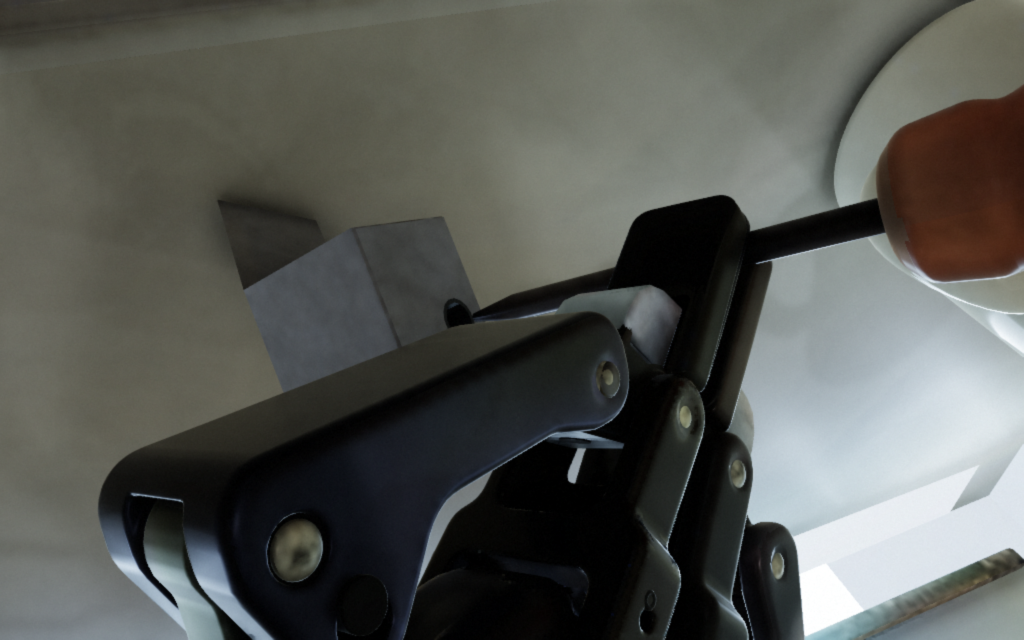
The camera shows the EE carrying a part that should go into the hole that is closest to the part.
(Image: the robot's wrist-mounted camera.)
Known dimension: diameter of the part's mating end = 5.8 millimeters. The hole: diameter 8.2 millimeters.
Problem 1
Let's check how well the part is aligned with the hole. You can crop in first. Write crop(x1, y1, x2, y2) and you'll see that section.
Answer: crop(410, 210, 580, 380)
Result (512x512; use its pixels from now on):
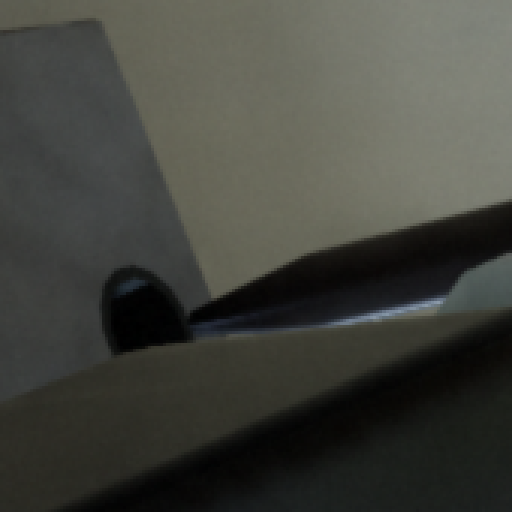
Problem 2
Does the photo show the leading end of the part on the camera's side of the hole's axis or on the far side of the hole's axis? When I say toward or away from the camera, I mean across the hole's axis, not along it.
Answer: Far side
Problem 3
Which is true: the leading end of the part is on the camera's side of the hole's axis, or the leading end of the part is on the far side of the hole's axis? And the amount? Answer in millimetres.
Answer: Far side, 3.8 mm
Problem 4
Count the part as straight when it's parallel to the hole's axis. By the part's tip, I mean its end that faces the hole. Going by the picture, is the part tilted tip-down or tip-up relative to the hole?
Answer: tip-up
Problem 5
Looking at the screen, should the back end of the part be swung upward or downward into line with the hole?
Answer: upward
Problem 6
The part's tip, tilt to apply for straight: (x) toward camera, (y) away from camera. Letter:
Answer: x
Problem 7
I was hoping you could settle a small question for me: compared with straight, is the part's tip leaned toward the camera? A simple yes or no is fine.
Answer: No
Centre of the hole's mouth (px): (149, 332)
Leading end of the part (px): (196, 323)
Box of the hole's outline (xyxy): [110, 279, 187, 385]
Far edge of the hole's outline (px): (180, 318)
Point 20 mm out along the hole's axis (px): (364, 237)
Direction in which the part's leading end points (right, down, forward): [-0.78, 0.19, 0.60]
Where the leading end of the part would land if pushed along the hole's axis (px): (181, 329)
